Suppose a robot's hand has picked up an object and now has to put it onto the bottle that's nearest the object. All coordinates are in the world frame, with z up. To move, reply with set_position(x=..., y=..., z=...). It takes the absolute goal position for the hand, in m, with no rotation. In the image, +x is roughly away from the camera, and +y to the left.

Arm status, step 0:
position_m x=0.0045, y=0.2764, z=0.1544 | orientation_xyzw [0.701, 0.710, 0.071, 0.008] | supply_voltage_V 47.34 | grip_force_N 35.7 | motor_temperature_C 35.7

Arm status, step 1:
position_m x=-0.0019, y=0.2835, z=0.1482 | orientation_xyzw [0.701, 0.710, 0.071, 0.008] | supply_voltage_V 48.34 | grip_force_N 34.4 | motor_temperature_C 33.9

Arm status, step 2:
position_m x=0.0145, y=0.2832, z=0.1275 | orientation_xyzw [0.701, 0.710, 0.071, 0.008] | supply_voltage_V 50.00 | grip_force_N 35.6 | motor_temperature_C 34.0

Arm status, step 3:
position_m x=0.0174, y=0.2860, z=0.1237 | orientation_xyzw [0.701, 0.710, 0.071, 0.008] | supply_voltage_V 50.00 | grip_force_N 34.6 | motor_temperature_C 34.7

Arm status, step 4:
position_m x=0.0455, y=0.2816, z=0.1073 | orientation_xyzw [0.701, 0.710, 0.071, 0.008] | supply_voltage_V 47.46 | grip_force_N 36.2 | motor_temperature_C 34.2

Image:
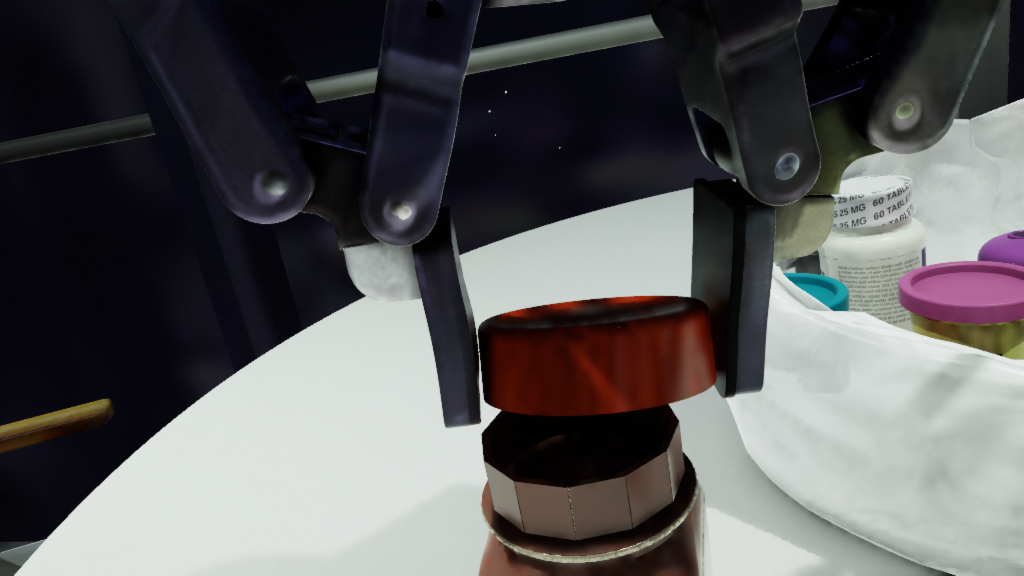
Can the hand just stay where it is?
set_position(x=0.0455, y=0.2816, z=0.1073)
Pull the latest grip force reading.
36.2 N
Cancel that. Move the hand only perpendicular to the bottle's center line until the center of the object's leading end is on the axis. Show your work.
Now at x=0.0455, y=0.2816, z=0.1073
Move by x=-0.0024, y=0.0054, z=0.0000
x: 0.0455 - 0.0024 = 0.0431
y: 0.2816 + 0.0054 = 0.2870
z: 0.1073 + 0.0000 = 0.1073
Answer: set_position(x=0.0431, y=0.2870, z=0.1073)
